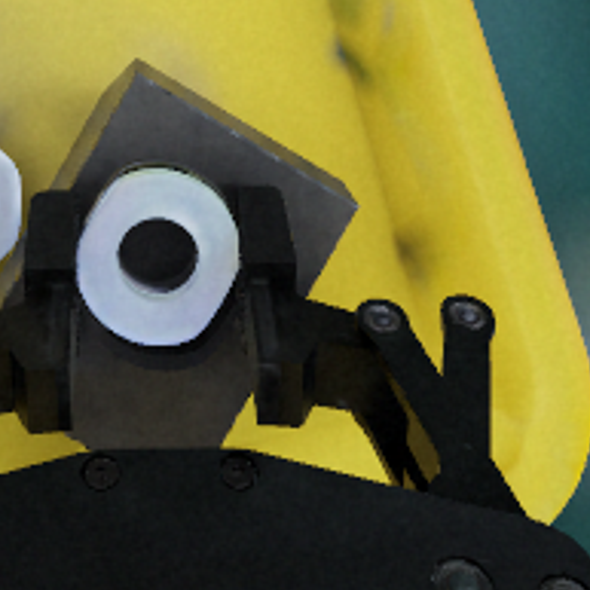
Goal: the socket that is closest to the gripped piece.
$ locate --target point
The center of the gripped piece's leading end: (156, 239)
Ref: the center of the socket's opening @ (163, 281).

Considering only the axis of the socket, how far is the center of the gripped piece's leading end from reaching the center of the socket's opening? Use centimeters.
0.4 cm
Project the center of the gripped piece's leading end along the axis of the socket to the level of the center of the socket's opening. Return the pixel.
(155, 231)
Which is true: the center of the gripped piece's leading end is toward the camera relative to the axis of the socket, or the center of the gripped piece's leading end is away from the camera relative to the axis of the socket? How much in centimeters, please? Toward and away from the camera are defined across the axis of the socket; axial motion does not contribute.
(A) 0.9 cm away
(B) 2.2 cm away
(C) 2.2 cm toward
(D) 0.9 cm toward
D
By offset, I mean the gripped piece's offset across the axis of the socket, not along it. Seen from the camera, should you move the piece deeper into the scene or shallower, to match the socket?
Deeper
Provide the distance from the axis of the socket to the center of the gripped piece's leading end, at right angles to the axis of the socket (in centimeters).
0.9 cm
